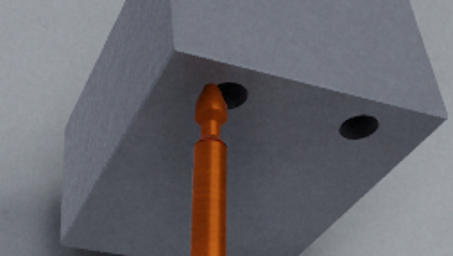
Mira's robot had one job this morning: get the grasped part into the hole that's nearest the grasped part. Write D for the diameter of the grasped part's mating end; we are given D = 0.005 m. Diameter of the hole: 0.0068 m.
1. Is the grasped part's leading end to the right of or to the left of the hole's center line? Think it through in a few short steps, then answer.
Leading end at (211, 86), hole at (226, 96)
Gap along the axis ≈ 1.3 mm
Pushed straight in, it lands at (210, 79)
Its miss has a component of 14.5 px left
Scale that way ≈ 6.27 px/mm
Offset = 14.5 / 6.27 = 2.3 mm
Answer: left
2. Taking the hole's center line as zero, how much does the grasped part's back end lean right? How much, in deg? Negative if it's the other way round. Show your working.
Leading end at (211, 86)
20 mm back along its center line: (209, 198)
If it were straight, that would be at (222, 193)
The difference has a component of 14.0 px left
At about 7.05 px/mm, that's 14.0 / 7.05 = 2.0 mm
Its back end leans asin(2.0 / 20) = 6° that way, so its leading end points right
Answer: -6
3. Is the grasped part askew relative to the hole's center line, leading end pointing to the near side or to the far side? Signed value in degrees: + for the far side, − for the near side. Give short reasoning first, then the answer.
Leading end at (211, 86)
20 mm back along its center line: (209, 198)
If it were straight, that would be at (222, 193)
The difference has a component of 4.3 px to the far side
At about 3.81 px/mm, that's 4.3 / 3.81 = 1.1 mm
Its back end leans asin(1.1 / 20) = 3° that way, so its leading end points to the near side
Answer: -3
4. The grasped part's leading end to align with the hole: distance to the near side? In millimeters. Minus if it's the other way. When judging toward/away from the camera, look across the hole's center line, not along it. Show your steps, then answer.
Leading end at (211, 86), hole at (226, 96)
Gap along the axis ≈ 1.3 mm
Pushed straight in, it lands at (210, 79)
Its miss has a component of 18.3 px to the near side
Scale that way ≈ 4.08 px/mm
Offset = 18.3 / 4.08 = 4.5 mm
Answer: -4.5
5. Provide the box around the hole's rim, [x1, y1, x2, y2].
[205, 82, 247, 109]
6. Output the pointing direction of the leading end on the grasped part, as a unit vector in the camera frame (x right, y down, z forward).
[0.04, -0.85, 0.53]
